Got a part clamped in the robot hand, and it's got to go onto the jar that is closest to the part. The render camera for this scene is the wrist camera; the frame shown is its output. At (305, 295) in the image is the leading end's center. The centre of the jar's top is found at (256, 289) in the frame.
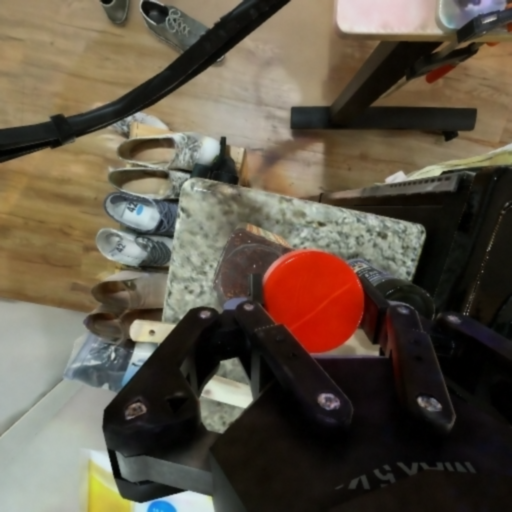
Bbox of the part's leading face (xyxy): [259, 248, 351, 340]
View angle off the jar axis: 17°
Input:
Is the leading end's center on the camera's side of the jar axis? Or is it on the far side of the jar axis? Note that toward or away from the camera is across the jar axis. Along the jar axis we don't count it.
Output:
Far side
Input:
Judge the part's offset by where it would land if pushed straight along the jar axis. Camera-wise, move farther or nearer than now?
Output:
Nearer
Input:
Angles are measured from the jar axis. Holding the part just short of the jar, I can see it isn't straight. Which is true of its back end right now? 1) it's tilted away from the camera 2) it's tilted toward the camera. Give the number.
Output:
2
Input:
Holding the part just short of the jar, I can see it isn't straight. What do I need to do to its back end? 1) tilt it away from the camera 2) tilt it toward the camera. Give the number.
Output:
1
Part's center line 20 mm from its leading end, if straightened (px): (312, 307)
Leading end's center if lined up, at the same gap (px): (256, 292)
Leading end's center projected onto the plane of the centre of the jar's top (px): (303, 292)
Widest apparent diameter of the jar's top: 81 px
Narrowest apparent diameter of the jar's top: 77 px
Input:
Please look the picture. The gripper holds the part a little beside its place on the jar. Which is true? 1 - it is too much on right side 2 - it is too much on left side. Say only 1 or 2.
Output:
1
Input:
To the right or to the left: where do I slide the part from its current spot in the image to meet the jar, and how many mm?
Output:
To the left, 28.3 mm
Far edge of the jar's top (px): (267, 326)
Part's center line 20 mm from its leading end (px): (312, 303)
